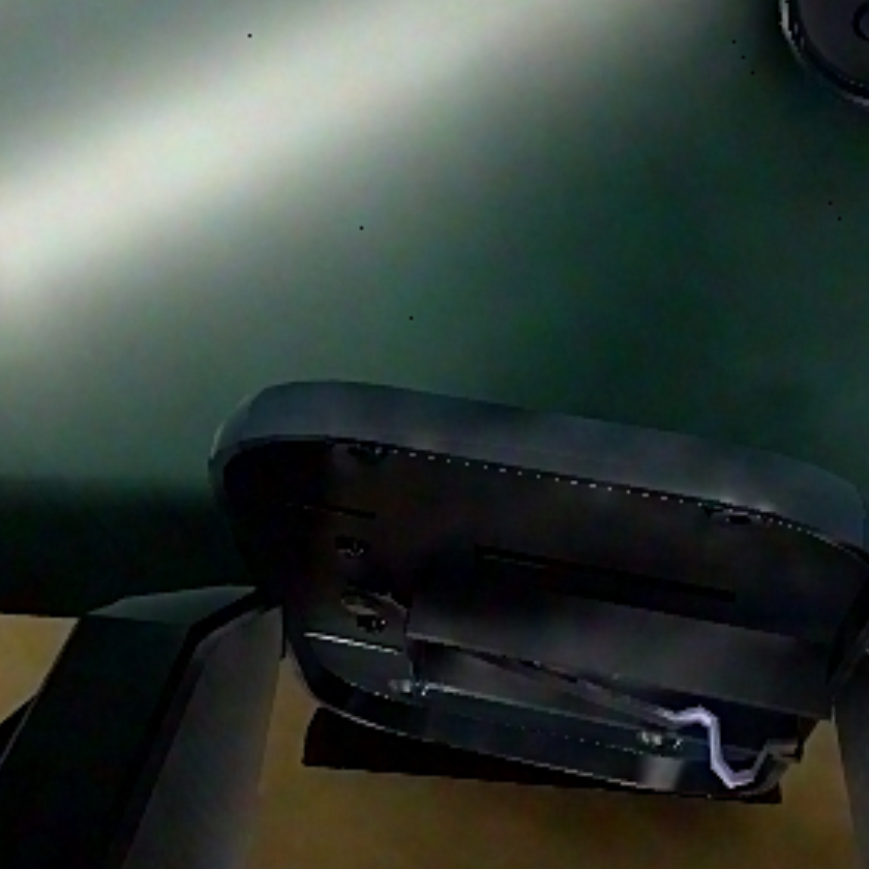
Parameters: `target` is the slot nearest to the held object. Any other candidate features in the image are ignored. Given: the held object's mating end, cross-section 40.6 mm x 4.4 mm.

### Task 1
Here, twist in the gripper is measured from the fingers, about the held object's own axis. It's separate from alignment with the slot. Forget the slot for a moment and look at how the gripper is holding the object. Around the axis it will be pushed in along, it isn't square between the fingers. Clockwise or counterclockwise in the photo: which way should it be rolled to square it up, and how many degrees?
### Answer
counterclockwise, 8 degrees
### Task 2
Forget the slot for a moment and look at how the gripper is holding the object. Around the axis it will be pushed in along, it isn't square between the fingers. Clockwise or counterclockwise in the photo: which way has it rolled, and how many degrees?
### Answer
clockwise, 8 degrees
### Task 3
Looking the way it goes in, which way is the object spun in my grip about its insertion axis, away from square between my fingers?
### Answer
Clockwise
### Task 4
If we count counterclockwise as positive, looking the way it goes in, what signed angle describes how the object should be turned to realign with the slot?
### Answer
7°
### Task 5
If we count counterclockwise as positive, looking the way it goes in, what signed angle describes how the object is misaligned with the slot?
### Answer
-7°
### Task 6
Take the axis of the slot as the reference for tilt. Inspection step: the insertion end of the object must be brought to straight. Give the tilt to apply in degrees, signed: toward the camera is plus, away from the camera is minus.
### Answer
15°
